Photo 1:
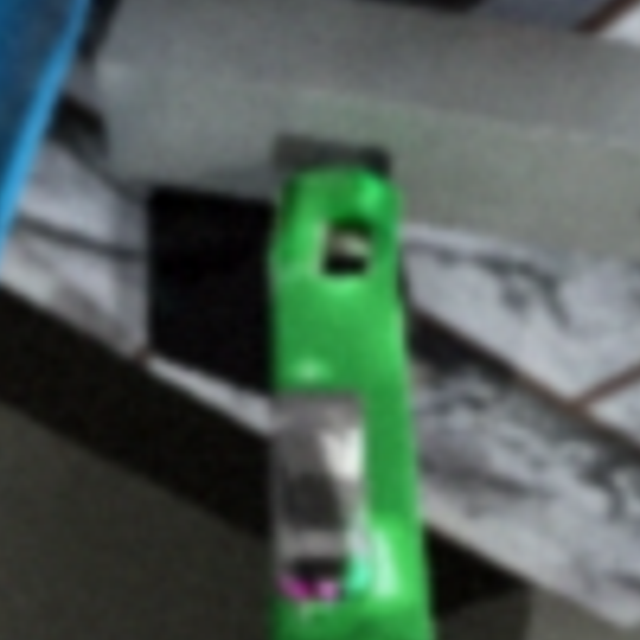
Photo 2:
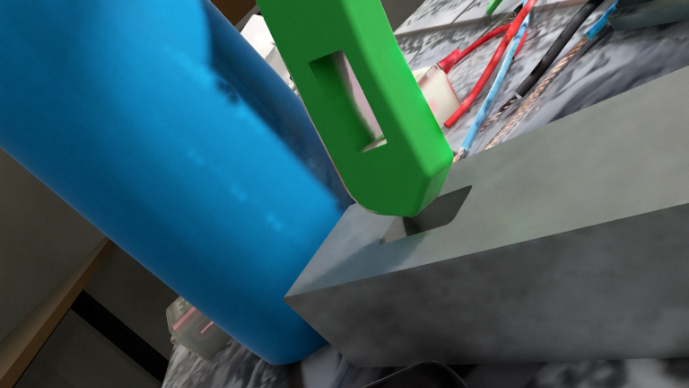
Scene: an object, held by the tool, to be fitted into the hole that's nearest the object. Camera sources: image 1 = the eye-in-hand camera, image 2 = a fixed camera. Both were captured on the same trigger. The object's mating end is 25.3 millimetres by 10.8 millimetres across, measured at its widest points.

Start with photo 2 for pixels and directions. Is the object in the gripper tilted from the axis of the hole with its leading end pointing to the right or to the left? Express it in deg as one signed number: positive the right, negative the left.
-18
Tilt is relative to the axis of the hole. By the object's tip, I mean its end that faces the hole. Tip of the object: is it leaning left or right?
Left.
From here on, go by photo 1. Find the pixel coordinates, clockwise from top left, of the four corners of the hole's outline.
x=266, y=130, x=391, y=150, x=388, y=187, x=266, y=167
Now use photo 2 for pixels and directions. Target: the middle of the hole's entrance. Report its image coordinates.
x=423, y=216
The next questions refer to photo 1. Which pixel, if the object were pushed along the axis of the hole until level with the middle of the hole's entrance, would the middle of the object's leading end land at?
x=340, y=170
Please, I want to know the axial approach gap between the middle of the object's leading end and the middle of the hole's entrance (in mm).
4.5
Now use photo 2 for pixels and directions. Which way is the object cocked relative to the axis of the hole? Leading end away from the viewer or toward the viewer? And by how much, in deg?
1° toward
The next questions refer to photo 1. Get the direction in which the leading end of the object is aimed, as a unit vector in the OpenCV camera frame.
[0.03, -0.64, 0.77]
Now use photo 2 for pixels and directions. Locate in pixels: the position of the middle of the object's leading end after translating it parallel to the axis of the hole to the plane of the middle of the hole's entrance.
x=425, y=222
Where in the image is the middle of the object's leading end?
x=412, y=208
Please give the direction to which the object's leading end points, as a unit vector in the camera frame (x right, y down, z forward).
[0.42, 0.87, 0.24]
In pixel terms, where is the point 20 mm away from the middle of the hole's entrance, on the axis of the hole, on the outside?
x=363, y=153
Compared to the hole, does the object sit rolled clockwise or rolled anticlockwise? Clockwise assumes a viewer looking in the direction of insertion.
Anticlockwise
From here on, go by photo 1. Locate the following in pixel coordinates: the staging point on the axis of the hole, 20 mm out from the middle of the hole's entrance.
x=309, y=231
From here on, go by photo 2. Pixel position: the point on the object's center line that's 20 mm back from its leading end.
x=374, y=125
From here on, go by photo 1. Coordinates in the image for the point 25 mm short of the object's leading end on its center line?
x=337, y=258
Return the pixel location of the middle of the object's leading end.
x=336, y=185
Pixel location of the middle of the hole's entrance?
x=327, y=159
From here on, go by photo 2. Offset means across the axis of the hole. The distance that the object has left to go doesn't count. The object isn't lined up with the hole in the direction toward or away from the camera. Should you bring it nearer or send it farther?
Farther
